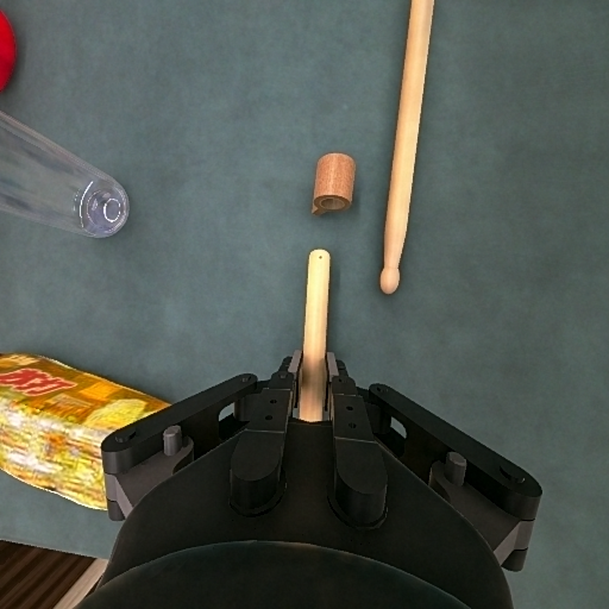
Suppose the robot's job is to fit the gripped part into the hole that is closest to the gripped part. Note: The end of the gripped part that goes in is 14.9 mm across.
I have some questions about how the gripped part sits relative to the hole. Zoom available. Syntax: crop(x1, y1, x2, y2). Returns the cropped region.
crop(250, 180, 410, 340)
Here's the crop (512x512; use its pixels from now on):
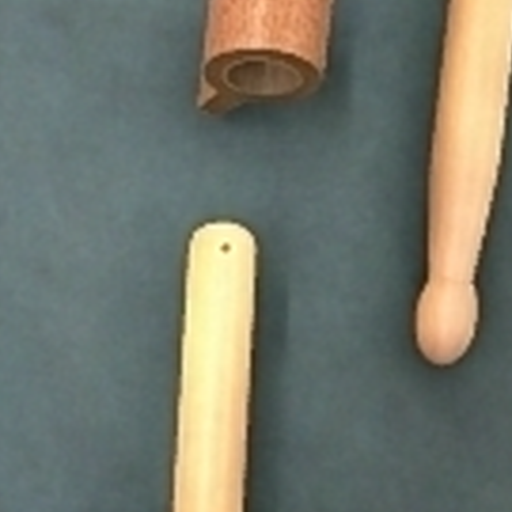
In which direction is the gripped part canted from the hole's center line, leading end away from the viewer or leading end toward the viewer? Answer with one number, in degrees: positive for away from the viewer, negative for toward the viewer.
5.8
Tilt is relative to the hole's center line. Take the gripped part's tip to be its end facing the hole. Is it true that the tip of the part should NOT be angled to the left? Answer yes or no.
yes
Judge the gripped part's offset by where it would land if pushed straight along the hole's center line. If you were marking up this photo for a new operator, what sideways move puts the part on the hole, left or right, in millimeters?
Right, 4.6 mm
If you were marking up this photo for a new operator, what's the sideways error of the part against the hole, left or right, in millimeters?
Left, 4.6 mm
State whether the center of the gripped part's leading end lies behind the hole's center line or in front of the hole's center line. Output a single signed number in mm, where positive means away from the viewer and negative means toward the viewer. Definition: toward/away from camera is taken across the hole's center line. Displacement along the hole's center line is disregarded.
1.7
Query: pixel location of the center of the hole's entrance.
(261, 78)
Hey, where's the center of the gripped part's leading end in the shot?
(223, 225)
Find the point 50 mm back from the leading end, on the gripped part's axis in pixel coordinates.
(211, 446)
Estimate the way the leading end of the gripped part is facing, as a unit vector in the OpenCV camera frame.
[0.06, -0.99, 0.08]
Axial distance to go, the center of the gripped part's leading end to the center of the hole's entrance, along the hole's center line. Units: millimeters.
32.9 mm
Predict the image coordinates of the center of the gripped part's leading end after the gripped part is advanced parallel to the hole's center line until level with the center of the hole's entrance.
(240, 79)
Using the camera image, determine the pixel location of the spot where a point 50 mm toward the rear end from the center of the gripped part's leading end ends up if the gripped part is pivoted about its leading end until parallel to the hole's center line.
(198, 444)
